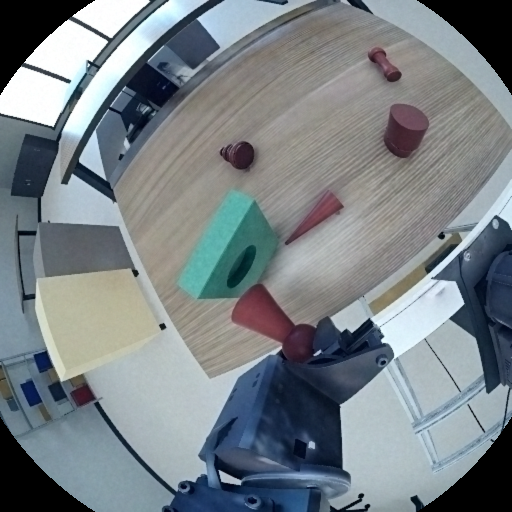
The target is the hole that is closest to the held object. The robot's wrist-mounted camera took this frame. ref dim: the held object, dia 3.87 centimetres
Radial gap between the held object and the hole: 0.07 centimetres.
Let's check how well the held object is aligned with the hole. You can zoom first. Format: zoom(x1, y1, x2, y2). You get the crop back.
zoom(160, 220, 330, 390)
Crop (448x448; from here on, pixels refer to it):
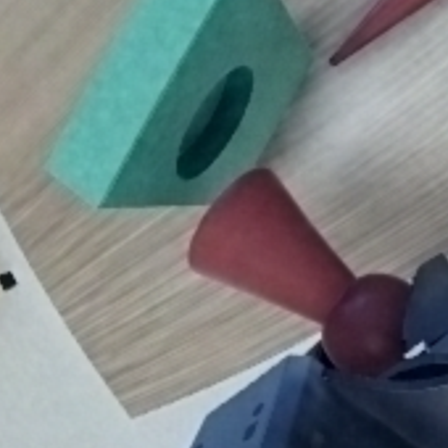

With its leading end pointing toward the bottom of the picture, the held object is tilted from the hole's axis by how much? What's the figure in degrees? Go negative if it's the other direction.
-4

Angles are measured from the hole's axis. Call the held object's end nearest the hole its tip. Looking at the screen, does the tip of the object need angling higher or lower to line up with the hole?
Lower

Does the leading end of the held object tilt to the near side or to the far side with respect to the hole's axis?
far side

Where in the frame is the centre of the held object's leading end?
(228, 217)

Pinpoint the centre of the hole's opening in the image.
(217, 124)

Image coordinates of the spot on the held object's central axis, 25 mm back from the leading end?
(294, 266)

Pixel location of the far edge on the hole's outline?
(231, 137)

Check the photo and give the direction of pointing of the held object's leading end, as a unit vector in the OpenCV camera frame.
[-0.77, -0.48, 0.42]

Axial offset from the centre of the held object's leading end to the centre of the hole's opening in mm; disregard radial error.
17.7 mm

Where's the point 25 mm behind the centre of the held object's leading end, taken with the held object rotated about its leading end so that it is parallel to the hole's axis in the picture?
(299, 261)

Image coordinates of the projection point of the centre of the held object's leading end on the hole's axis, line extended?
(265, 153)

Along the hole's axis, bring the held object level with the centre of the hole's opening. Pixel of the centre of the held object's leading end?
(181, 187)
